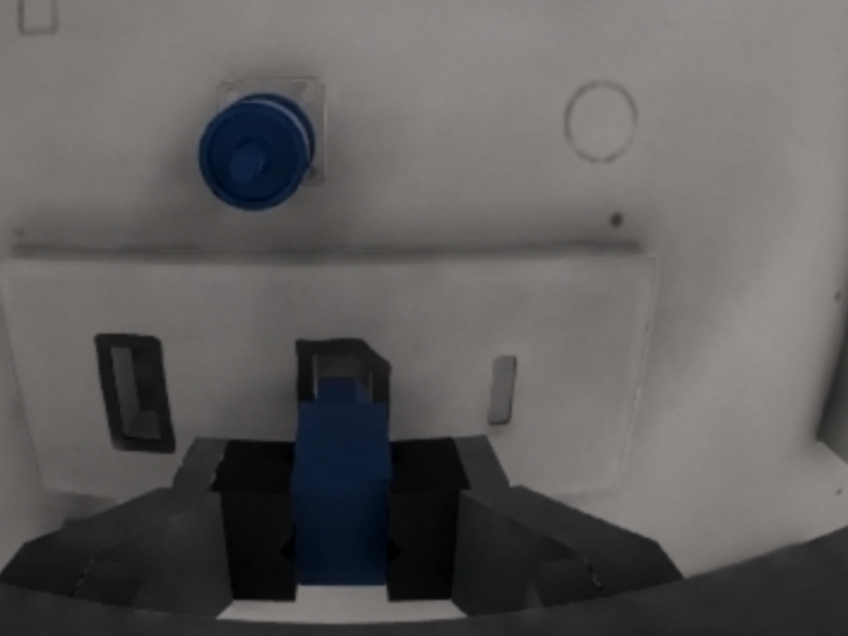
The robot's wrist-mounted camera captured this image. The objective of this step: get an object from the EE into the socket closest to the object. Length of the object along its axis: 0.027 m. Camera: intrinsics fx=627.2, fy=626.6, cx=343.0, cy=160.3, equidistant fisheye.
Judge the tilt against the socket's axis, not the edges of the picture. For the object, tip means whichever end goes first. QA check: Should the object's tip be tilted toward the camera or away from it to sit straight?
The tip should be tilted 4.0° away from the camera.

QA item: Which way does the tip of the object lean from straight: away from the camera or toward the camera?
The tip leans 4.0° toward the camera.
